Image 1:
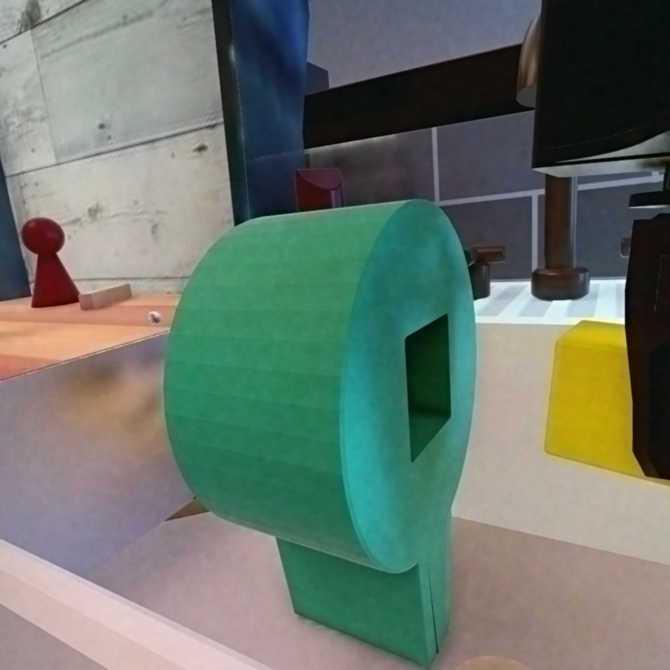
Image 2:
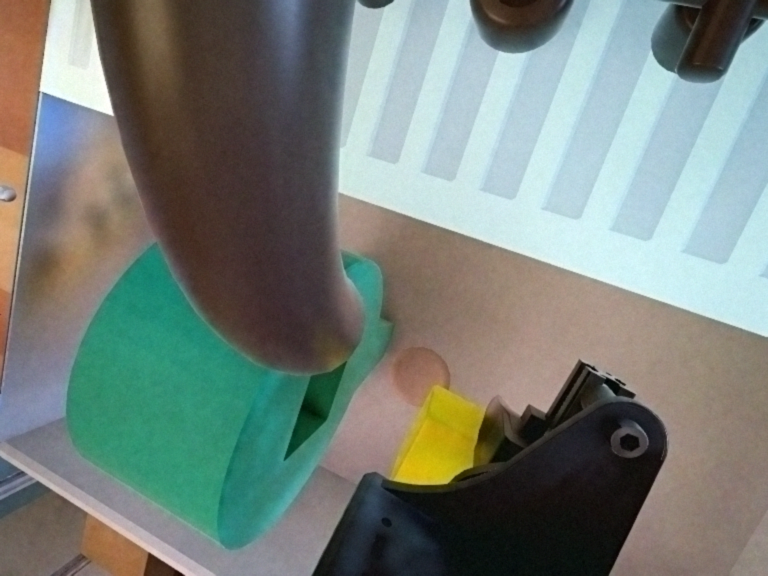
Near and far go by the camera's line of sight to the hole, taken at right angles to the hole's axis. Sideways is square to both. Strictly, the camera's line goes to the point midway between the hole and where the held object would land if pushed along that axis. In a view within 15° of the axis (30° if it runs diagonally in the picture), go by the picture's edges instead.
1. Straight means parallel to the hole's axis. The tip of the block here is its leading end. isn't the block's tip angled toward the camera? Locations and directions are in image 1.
no

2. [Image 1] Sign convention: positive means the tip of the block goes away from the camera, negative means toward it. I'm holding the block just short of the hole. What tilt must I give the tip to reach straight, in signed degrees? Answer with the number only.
-4

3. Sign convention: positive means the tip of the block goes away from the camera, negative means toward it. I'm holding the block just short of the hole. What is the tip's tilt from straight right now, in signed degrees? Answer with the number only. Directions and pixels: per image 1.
4

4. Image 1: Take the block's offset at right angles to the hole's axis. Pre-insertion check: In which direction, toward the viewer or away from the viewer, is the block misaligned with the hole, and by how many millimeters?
Away from the viewer, 2.4 mm

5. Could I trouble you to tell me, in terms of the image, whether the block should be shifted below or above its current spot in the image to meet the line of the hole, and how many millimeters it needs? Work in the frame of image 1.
Below, 3.1 mm

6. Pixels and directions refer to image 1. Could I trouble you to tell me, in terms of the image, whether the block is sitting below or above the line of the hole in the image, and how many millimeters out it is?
Above, 3.1 mm

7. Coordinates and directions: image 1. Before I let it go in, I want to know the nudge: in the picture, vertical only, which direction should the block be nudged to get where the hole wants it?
Down

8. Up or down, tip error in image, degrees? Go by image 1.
Up 6°

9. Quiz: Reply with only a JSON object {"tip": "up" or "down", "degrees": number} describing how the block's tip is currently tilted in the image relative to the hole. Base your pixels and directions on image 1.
{"tip": "up", "degrees": 6}
